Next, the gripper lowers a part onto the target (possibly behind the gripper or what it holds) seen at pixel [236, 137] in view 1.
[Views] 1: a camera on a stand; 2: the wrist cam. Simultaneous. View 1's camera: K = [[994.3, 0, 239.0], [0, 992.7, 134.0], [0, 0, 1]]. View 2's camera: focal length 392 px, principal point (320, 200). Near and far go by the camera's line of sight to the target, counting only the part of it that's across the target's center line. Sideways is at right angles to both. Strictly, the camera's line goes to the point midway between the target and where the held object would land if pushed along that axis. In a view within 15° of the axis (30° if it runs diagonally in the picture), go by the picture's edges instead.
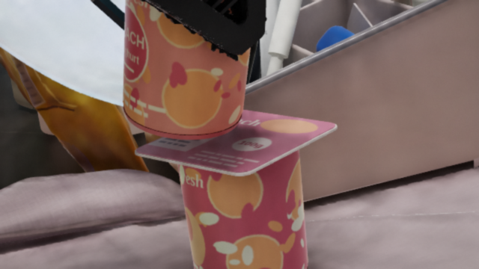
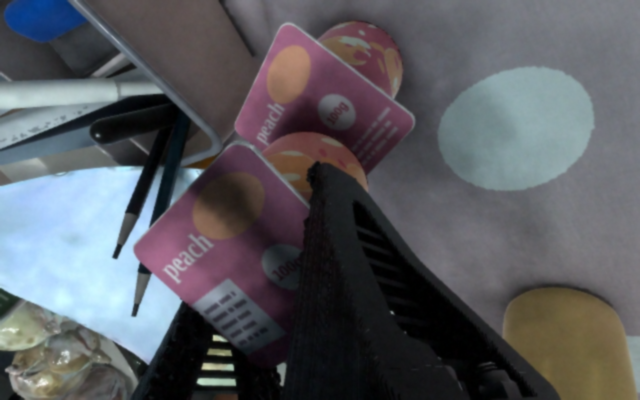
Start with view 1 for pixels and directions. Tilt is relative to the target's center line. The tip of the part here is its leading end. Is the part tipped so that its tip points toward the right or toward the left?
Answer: Its tip points toward the left.
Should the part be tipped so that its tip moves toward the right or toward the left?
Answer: Its tip should move toward the right.
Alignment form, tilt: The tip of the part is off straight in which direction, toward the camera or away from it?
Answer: The tip is off straight by 8° away from the camera.
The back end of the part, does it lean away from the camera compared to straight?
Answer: No
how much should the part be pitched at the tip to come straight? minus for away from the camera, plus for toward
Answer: +8°
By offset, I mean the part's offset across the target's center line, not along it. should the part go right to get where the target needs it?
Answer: yes
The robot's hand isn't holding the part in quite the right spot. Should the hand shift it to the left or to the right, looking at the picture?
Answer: It should shift it to the right.
